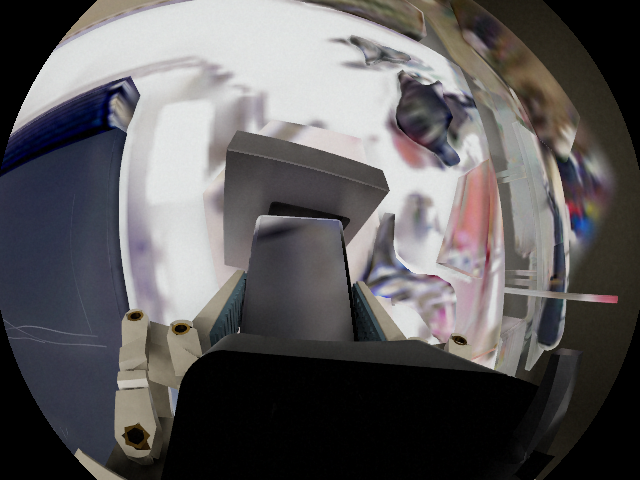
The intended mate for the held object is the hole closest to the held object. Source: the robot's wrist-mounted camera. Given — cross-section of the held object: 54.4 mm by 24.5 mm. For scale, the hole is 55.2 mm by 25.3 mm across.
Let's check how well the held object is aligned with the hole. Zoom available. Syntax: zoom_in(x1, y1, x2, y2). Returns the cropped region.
zoom_in(180, 140, 400, 360)
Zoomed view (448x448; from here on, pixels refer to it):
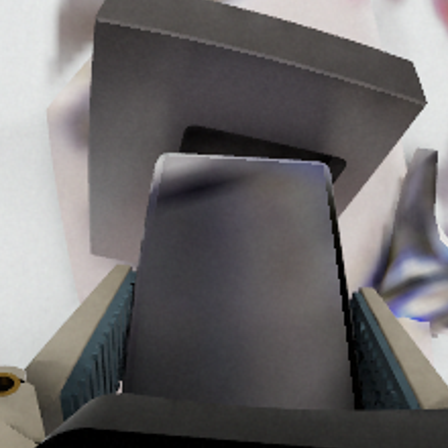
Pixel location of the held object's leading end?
(241, 180)
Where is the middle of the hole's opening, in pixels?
(260, 166)
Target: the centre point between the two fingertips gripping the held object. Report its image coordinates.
(243, 306)
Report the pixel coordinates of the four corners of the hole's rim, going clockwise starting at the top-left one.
(186, 123), (350, 160), (320, 202), (173, 173)
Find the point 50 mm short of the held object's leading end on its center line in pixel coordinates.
(240, 320)
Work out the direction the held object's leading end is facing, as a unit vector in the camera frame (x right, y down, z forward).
[-0.05, -0.76, 0.64]
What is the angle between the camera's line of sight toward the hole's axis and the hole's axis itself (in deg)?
50 deg
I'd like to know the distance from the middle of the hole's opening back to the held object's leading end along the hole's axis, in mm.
6.6 mm
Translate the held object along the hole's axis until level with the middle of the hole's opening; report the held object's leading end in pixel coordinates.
(242, 164)
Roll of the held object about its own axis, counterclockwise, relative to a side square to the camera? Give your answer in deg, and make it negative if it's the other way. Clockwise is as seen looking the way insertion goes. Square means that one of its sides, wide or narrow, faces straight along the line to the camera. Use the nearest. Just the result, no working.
-3
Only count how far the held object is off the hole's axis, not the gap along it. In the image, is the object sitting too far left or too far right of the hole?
Left
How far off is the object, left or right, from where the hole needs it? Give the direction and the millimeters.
5.9 mm left
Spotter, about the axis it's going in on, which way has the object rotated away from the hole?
Counterclockwise
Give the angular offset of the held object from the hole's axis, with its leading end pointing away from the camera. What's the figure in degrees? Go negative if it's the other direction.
5
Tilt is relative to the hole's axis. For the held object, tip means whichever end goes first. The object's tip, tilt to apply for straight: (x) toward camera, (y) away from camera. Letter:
x
